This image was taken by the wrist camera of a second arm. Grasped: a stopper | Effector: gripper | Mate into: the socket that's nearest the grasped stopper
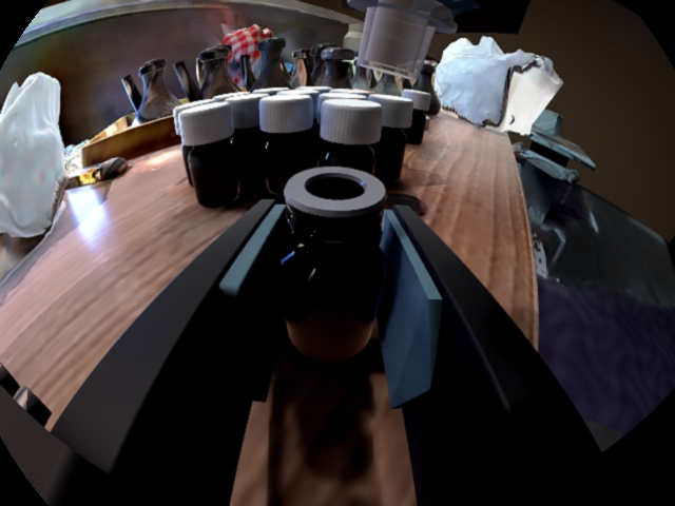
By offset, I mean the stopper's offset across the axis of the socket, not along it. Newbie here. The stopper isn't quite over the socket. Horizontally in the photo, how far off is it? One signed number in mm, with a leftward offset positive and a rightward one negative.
-7.2 mm
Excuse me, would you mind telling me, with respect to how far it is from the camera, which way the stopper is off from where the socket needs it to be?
Too far from the camera
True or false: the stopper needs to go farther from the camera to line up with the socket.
False
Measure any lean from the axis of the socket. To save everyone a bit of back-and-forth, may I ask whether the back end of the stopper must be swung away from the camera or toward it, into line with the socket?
Away
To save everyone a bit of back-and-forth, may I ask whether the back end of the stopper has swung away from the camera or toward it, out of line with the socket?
Toward
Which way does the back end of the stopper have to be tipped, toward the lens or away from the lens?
Away from the lens
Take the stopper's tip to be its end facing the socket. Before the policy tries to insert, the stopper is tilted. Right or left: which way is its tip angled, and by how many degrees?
Left, 8 degrees
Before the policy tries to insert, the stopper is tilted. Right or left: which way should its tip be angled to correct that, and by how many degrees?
Right, 8 degrees
